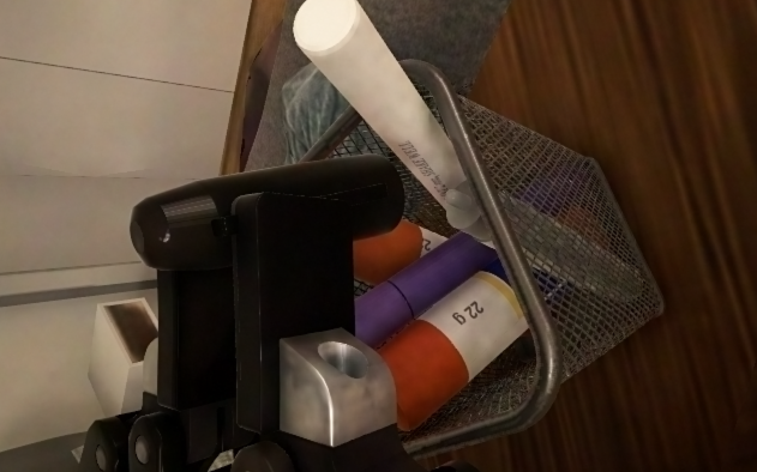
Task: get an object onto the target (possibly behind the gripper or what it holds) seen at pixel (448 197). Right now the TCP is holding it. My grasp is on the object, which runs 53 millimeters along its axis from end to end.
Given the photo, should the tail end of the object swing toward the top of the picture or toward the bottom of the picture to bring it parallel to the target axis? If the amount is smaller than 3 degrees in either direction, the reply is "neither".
up

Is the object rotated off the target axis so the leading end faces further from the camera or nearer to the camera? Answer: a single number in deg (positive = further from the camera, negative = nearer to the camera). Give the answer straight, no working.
4

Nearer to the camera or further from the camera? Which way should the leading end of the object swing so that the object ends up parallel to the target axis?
nearer

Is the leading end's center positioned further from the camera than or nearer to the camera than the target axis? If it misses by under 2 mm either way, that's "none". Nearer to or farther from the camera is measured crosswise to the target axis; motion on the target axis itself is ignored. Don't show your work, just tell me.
none
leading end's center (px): [375, 194]
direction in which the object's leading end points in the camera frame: [0.68, -0.21, 0.70]
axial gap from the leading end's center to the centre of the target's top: 25 mm
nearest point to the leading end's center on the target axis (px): [374, 195]
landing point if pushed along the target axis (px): [448, 196]
